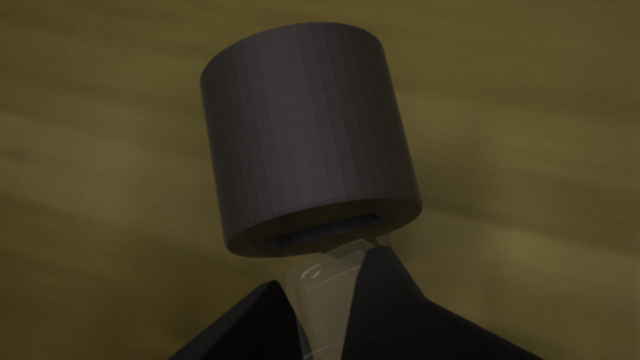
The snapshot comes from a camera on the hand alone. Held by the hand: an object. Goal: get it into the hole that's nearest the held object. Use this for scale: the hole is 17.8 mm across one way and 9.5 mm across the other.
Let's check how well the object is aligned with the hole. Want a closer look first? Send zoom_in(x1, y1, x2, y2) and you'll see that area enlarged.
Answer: zoom_in(220, 130, 450, 360)
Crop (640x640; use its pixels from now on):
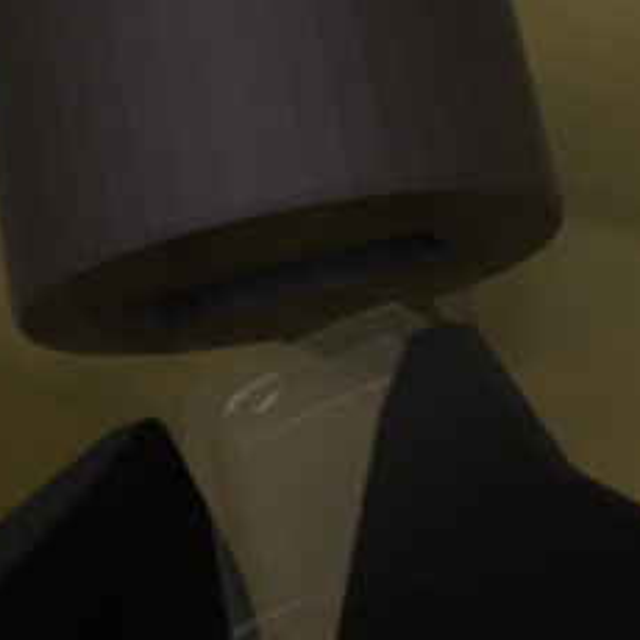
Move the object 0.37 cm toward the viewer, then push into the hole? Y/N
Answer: No. Tilt the object's back end 16.0° away from the viewer, pivoting on its leading end. Turn it 15.0° clockwise, as seen from its back end. Then make that move, and slide it straight in.
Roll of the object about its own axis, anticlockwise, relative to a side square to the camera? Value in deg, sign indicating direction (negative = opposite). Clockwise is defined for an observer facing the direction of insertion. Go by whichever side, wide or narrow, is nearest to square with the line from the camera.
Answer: +27.1
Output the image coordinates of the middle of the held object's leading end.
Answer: x=308, y=361
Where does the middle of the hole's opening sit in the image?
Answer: x=292, y=281
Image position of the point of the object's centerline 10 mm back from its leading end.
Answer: x=344, y=518
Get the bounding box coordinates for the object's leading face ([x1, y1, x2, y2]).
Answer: [171, 293, 439, 426]
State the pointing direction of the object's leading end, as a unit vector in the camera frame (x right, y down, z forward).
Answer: [-0.19, -0.81, 0.55]
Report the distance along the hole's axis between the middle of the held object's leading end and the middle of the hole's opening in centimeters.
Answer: 0.40 cm
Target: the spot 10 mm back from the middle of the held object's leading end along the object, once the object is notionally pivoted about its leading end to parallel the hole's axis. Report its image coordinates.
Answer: x=342, y=531
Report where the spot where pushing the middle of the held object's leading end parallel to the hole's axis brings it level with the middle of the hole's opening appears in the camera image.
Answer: x=294, y=295
